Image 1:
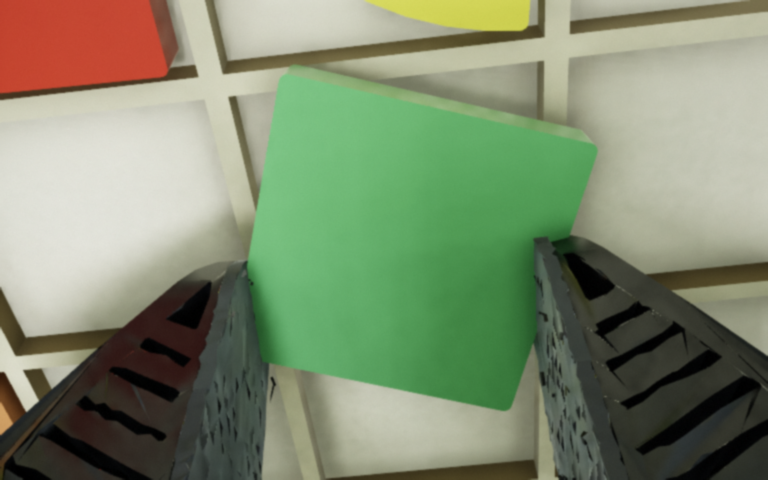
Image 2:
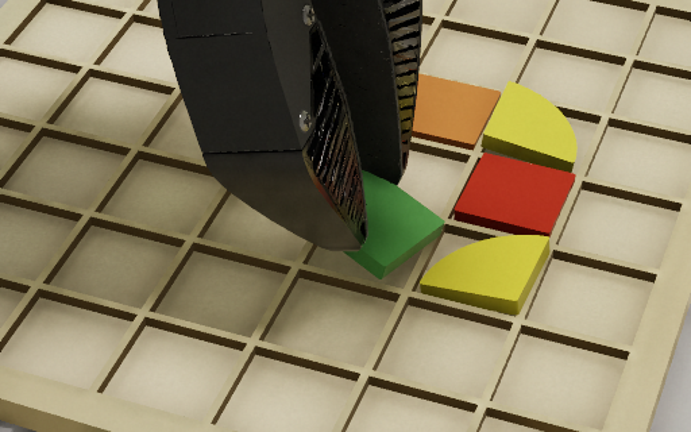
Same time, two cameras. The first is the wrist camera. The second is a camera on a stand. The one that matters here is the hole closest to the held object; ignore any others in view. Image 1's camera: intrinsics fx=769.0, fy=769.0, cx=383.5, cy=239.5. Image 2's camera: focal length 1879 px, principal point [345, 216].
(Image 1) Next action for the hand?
Tilt the held object's back end 13.3° away from the camera, pivoting on its leading end. Twist it 18.7° counterclockwise, as seen from its back end. Then push it straight in.
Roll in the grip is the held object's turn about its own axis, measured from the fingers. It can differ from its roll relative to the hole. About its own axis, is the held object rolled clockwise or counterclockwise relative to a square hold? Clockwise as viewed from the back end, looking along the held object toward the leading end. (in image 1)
Clockwise
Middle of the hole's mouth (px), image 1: [399, 210]
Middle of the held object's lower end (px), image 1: [404, 236]
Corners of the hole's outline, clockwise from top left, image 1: [225, 94], [545, 59], [541, 304], [283, 330]
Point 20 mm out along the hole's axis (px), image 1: [410, 350]
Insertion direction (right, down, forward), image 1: [-0.03, -0.57, 0.82]
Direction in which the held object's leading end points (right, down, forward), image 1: [0.02, -0.37, 0.93]
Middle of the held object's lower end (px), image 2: [372, 228]
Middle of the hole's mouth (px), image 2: [370, 242]
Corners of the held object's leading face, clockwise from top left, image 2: [302, 221], [365, 178], [441, 234], [380, 280]
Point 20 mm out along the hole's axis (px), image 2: [371, 183]
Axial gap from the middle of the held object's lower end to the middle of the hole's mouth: 5.4 mm
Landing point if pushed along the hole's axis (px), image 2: [372, 243]
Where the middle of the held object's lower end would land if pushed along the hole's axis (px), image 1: [401, 205]
